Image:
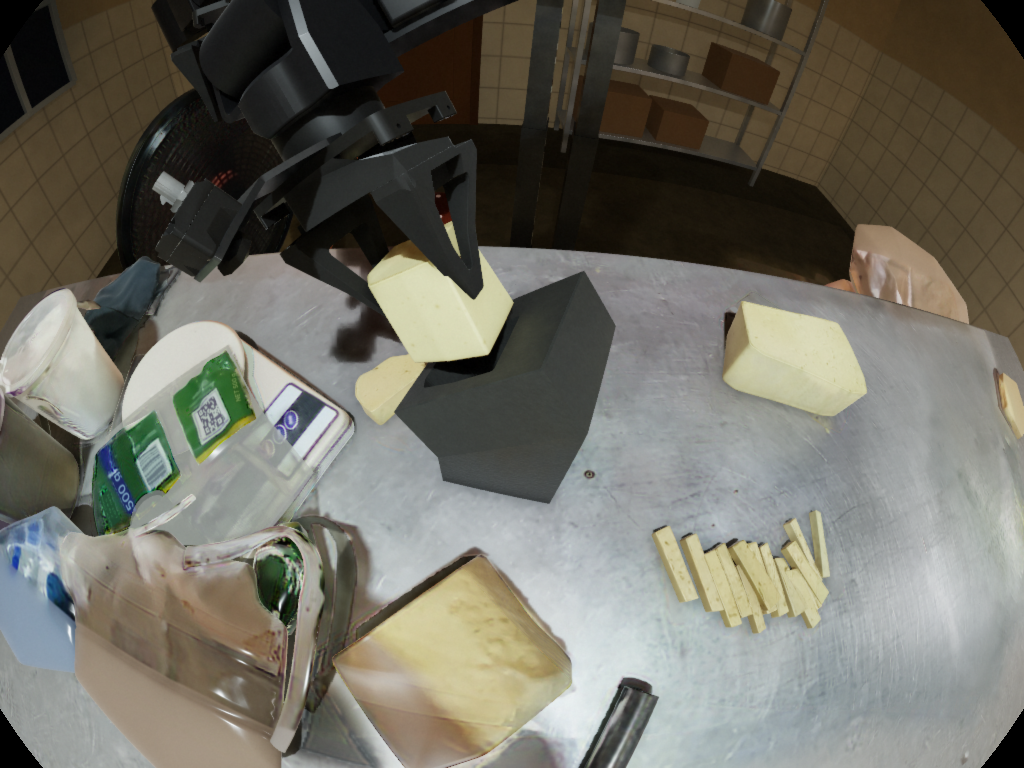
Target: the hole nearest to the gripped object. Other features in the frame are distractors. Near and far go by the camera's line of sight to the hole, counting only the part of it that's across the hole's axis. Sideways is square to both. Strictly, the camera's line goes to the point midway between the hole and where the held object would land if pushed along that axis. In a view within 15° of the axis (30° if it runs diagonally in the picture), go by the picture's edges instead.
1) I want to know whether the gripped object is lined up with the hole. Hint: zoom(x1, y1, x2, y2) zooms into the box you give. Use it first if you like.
zoom(370, 210, 600, 440)
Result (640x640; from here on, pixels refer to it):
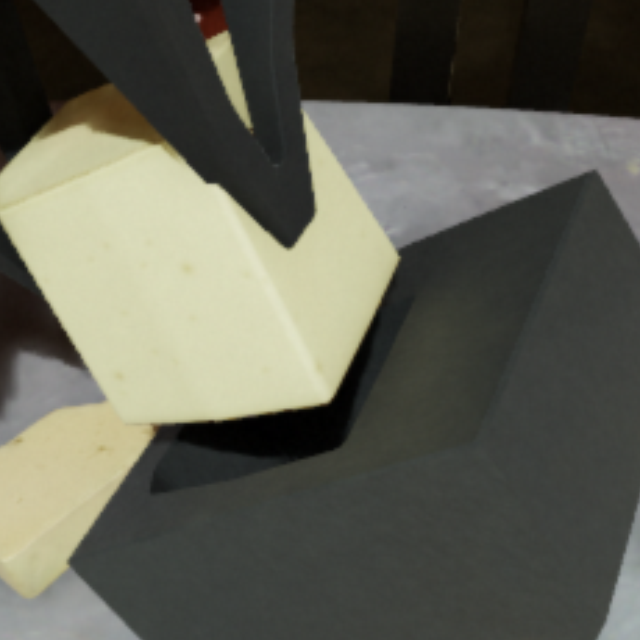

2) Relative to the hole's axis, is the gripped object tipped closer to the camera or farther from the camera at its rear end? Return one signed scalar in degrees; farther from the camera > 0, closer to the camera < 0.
-7

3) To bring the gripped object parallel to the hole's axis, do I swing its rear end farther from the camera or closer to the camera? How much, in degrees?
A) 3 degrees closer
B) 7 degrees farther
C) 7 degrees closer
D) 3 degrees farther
B

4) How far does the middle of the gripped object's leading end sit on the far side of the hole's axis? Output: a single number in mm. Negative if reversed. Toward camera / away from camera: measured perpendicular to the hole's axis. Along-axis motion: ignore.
7

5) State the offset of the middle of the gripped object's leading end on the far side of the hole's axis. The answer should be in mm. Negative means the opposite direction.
7

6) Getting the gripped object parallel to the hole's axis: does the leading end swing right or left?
right

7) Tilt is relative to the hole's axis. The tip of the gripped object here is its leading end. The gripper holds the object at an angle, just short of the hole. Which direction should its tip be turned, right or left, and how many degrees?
Right, 6 degrees
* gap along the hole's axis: 9 mm
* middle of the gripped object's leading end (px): (252, 351)
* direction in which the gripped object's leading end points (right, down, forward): [0.42, 0.72, 0.55]
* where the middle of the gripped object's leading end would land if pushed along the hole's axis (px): (277, 384)
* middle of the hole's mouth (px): (271, 403)
